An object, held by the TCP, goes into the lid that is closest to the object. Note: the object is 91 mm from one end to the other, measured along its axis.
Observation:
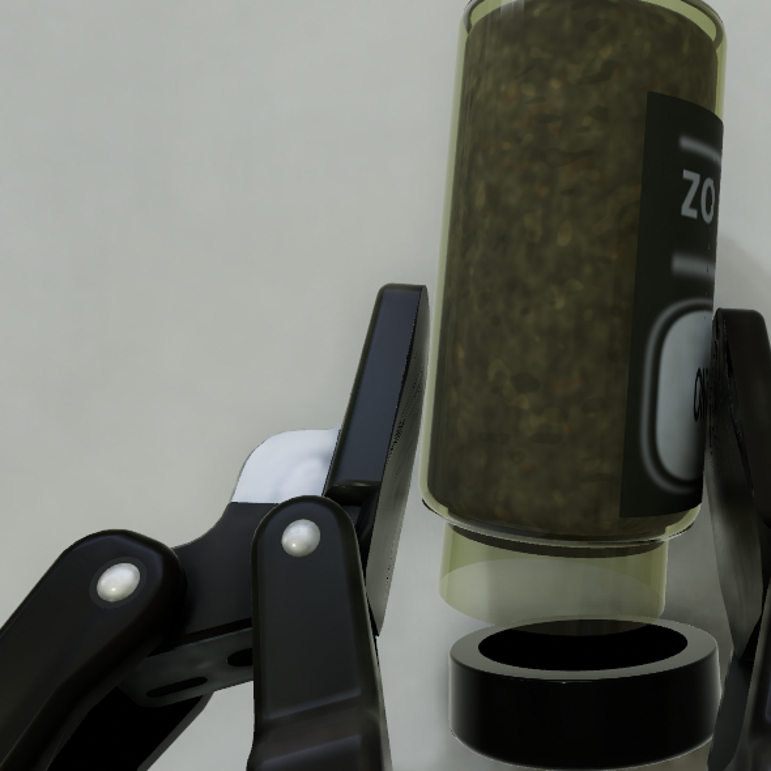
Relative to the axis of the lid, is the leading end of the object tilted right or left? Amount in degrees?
6° left

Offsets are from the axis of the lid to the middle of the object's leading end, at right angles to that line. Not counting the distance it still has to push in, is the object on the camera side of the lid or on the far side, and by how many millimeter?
On the camera side, 14.2 mm.

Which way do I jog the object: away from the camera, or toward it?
away

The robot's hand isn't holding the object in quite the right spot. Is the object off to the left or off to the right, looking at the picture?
It's off to the left.

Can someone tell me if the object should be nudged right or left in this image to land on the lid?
It should be nudged right.

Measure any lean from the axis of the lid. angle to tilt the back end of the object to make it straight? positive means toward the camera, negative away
-8°

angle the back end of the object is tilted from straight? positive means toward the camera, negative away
+8°

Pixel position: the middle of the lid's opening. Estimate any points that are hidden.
(582, 642)

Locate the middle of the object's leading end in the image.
(551, 591)

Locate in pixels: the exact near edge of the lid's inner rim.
(585, 671)

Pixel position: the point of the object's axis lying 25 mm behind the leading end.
(563, 427)

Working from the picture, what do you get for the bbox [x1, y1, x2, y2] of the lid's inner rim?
[478, 619, 687, 670]

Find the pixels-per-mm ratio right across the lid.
6.0

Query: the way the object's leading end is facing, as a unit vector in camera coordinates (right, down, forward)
[-0.08, 0.99, -0.09]

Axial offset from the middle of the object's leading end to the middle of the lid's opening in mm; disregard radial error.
10.4 mm

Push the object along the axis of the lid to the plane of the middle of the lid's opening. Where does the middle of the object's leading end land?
(553, 665)

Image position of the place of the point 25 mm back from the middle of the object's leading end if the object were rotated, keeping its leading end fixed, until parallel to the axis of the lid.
(545, 425)
